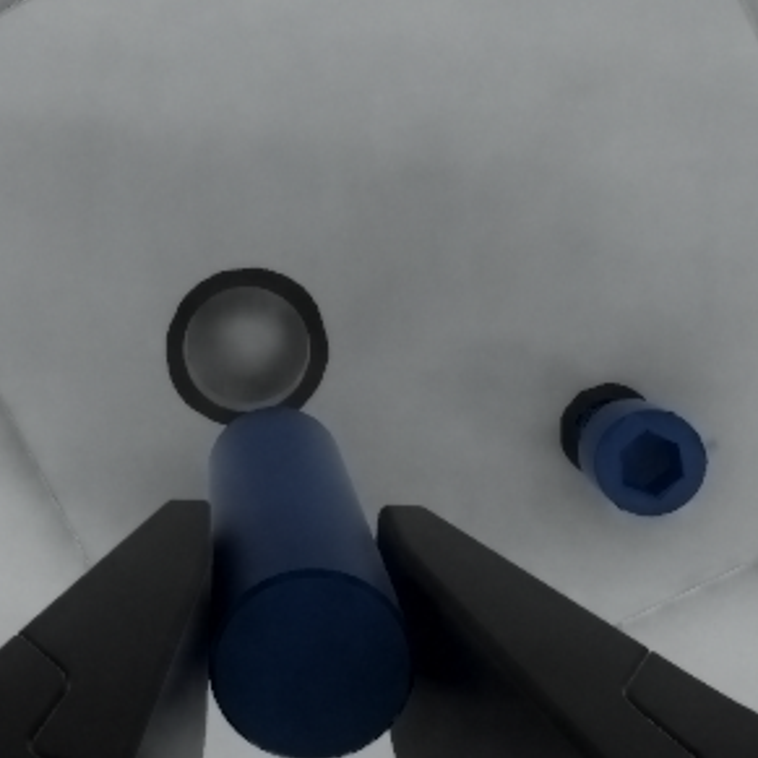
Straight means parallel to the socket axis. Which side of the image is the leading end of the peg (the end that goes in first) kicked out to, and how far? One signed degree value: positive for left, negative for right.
3.3°
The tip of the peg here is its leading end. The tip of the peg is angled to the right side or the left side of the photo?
It is angled to the left side.
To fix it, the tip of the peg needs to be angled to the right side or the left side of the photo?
It needs to be angled to the right side.
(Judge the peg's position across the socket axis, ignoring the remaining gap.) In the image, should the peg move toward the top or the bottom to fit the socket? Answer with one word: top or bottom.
top
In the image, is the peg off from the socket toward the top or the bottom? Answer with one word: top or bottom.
bottom
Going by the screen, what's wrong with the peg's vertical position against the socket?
It's low
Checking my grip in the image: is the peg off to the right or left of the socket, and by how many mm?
Right, 3.9 mm
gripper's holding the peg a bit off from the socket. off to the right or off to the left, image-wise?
to the right
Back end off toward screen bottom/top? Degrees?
Toward screen bottom, 4.5°
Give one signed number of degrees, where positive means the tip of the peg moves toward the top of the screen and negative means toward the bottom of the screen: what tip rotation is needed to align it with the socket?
-4.5
